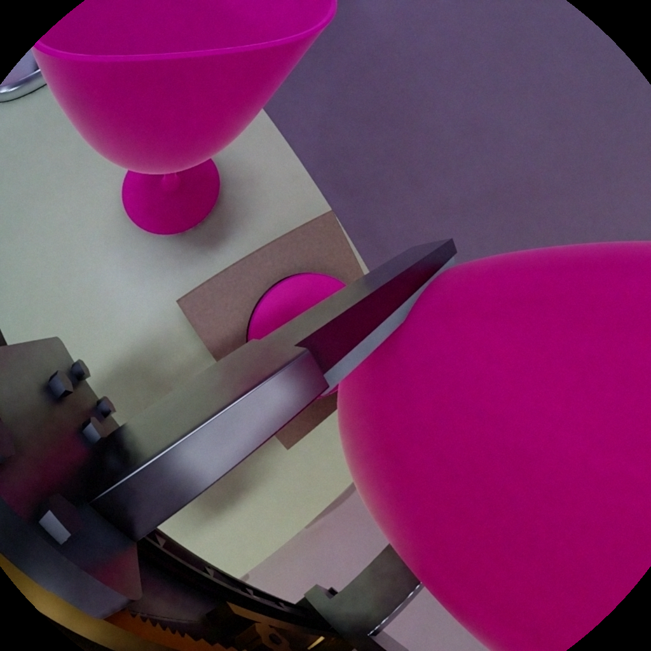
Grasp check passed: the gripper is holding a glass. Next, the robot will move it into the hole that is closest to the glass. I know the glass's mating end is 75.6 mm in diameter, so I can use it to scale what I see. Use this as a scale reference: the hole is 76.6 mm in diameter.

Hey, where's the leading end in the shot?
(312, 338)
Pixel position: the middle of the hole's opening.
(309, 337)
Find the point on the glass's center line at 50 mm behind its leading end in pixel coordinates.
(356, 357)
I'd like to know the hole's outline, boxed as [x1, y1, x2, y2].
[246, 272, 361, 398]
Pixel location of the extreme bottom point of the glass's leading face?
(292, 398)
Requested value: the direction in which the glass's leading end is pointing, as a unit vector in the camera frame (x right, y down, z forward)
[-0.42, -0.12, 0.90]
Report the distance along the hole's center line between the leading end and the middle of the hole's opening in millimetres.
3 mm
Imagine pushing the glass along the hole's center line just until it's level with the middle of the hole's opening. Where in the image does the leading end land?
(309, 337)
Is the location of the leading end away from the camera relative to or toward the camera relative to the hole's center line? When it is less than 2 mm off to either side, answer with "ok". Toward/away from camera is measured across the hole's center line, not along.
ok
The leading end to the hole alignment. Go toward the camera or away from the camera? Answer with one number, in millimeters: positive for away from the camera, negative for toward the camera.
0
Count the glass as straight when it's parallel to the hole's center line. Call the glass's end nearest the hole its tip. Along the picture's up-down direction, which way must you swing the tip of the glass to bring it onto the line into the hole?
Downward
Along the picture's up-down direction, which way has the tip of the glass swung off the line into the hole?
Upward
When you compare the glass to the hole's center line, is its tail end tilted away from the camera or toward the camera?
toward
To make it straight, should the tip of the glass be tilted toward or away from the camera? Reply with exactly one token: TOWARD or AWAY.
TOWARD
